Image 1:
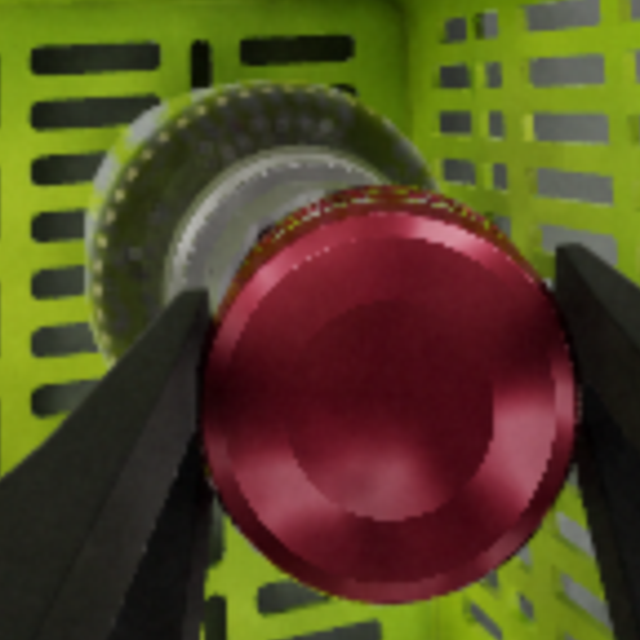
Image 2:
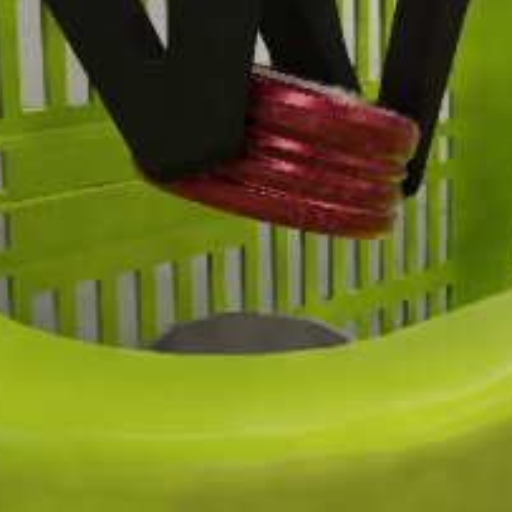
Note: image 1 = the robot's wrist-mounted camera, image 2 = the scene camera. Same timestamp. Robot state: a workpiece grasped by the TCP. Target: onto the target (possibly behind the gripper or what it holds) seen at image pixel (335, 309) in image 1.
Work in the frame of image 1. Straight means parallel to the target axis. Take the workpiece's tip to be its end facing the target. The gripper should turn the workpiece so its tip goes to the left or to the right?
So the tip goes to the left.
